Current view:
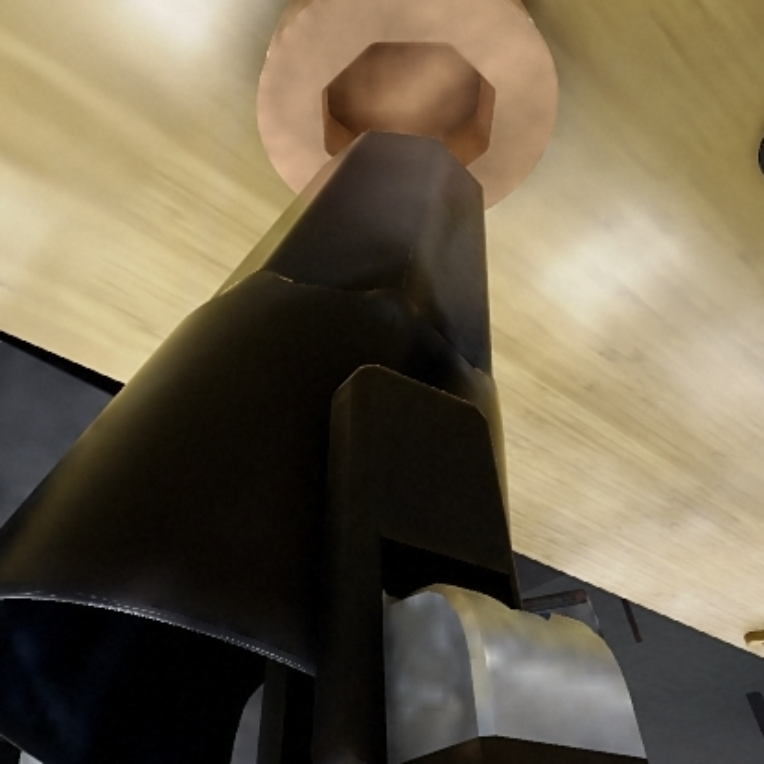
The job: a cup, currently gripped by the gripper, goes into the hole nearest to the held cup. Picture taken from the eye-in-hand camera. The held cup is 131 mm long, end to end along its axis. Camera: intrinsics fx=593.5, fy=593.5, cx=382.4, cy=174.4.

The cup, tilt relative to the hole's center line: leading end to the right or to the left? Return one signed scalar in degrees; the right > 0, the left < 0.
13
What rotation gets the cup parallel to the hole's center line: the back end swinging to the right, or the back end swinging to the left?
Right
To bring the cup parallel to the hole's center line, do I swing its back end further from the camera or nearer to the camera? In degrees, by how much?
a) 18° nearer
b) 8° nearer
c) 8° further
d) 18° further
c
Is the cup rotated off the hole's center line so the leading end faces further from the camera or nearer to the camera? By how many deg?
8° further
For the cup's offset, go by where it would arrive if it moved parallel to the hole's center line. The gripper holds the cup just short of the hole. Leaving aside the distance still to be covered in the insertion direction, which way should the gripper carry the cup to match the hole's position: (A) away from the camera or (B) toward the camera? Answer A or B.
B
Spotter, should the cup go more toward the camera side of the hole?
Yes
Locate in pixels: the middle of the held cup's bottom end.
(399, 203)
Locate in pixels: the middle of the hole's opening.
(408, 121)
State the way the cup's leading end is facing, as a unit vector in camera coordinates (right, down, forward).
[0.20, -0.49, 0.85]
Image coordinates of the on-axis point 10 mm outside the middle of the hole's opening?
(409, 138)
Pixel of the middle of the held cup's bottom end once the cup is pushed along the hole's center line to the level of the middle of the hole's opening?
(396, 160)
